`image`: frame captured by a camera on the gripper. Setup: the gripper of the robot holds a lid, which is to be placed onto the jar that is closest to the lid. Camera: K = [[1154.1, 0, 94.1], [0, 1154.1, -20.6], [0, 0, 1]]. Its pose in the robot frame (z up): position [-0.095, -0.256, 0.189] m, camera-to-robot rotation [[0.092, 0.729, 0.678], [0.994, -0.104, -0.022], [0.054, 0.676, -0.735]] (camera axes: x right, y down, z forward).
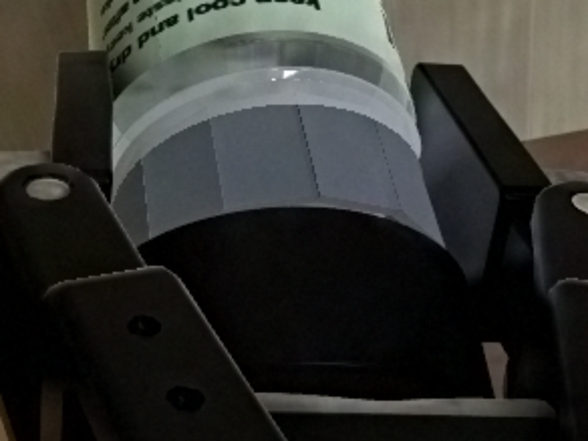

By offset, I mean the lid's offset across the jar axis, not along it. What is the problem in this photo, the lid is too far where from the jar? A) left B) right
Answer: A
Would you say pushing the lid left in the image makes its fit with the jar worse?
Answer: Yes
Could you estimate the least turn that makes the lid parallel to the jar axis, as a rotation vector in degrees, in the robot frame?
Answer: [-4, -1, 0]
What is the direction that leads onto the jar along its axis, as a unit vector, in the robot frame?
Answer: [0.00, 0.00, -1.00]
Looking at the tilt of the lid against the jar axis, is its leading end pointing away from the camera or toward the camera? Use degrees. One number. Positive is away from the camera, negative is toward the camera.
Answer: -1
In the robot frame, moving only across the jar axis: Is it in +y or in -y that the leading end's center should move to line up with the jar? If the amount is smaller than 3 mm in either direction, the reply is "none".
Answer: none
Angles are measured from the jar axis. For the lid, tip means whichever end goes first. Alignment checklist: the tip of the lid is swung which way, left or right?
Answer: right
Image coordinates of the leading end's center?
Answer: [274, 314]
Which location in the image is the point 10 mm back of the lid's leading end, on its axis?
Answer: [283, 388]
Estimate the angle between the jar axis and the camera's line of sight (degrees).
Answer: 59
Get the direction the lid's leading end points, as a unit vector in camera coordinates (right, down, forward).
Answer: [0.01, -0.70, 0.72]
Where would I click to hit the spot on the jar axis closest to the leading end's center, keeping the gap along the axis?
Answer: [288, 314]
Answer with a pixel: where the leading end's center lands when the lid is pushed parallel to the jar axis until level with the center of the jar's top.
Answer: [271, 296]
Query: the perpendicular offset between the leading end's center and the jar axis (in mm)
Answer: 1.7
